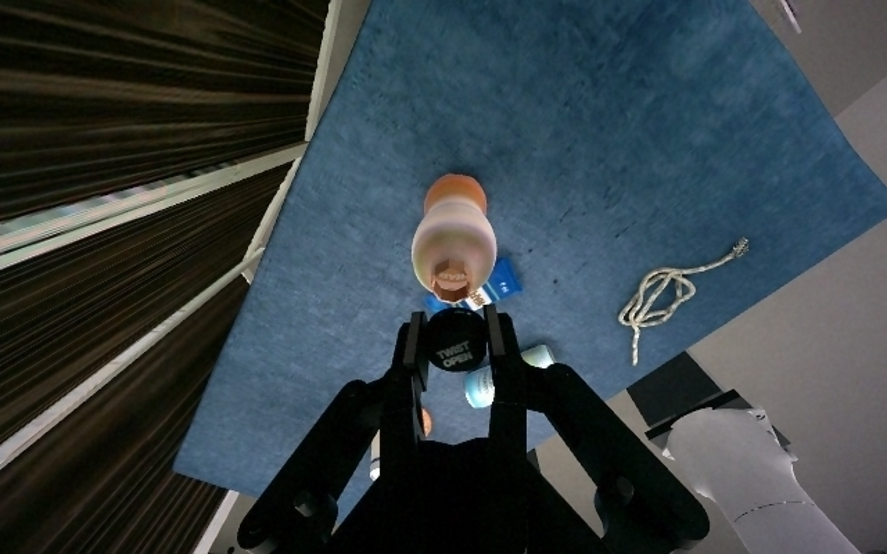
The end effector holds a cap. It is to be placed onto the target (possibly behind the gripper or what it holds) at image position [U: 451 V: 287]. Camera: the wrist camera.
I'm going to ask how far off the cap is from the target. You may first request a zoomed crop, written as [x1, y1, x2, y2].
[380, 220, 520, 360]
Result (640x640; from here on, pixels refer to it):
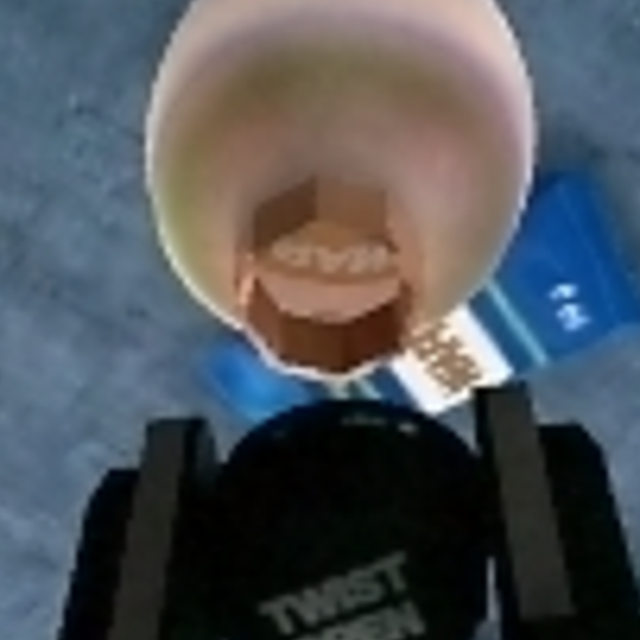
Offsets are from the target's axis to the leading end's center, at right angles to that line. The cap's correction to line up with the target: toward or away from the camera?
Toward
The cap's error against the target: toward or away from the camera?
Away
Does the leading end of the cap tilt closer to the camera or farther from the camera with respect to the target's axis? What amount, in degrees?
closer, 3.9 deg
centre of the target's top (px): (330, 305)
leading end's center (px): (351, 501)
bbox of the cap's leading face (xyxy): [215, 397, 488, 595]
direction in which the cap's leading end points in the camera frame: [0.03, -0.56, 0.82]
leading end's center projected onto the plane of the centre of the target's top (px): (348, 339)
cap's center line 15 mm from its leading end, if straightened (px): (352, 590)
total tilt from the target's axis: 3.9 deg
